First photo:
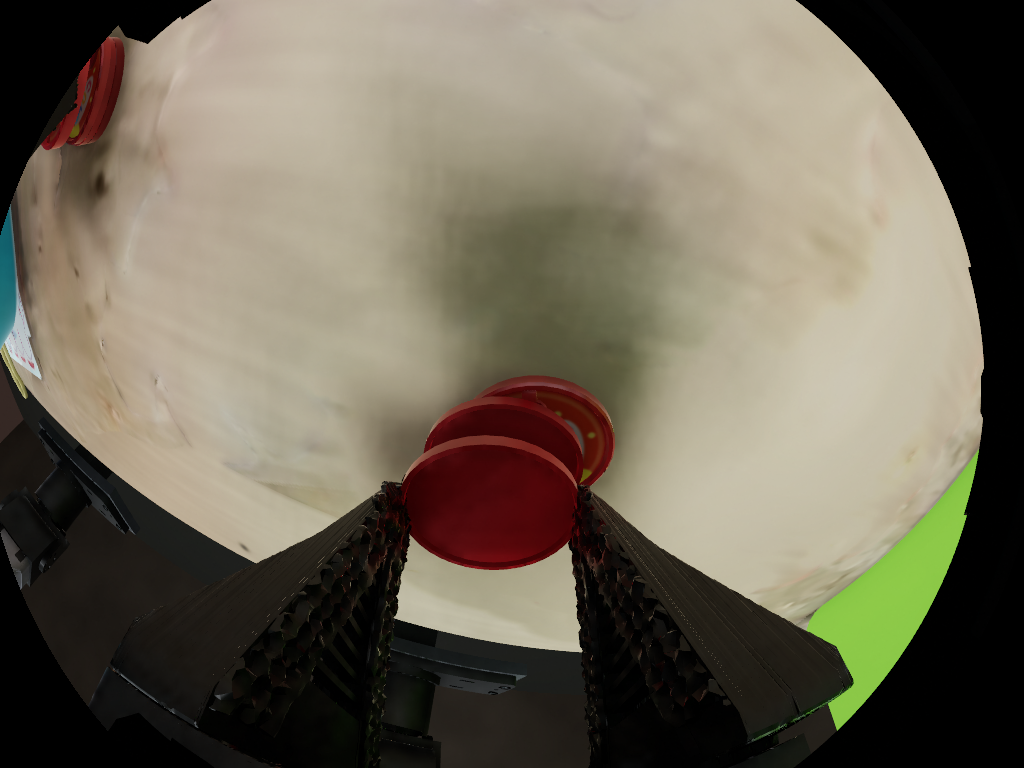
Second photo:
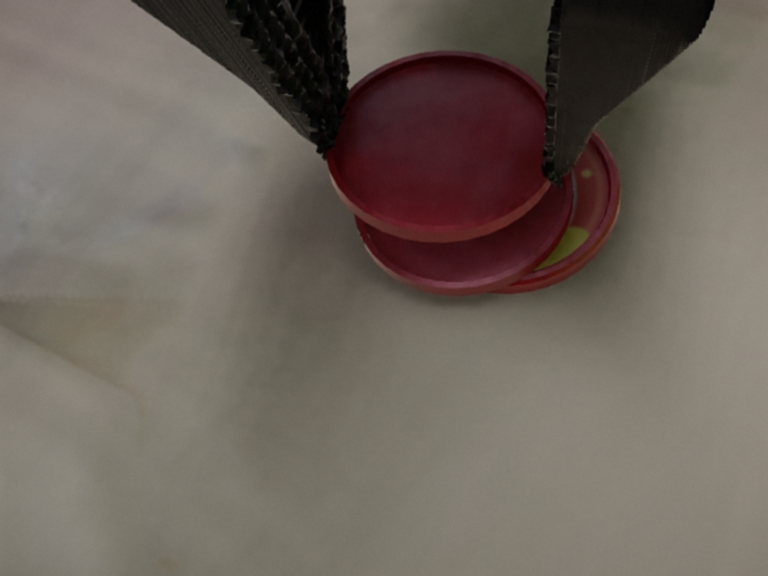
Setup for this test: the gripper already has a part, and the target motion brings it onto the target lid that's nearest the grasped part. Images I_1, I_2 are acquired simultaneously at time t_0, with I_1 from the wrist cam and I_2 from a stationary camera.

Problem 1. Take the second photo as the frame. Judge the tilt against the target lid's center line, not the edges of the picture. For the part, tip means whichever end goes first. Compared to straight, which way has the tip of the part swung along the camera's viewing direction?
Toward the camera

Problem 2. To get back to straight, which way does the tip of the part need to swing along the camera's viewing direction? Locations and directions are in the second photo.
Away from the camera

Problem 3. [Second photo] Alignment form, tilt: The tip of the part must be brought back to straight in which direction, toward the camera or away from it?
The tip must be brought back 3° away from the camera.

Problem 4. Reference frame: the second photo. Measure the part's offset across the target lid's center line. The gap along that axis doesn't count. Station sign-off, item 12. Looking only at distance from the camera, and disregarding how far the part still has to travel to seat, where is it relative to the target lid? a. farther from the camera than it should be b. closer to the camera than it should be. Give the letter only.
a

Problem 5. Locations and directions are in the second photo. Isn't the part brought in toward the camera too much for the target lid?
No

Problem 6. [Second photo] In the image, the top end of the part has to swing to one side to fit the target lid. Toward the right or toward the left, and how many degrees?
Toward the left, 6°

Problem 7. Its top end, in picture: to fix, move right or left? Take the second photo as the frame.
left

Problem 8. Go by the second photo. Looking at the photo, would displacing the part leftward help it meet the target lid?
No

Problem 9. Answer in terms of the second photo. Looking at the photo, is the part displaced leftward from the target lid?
Yes
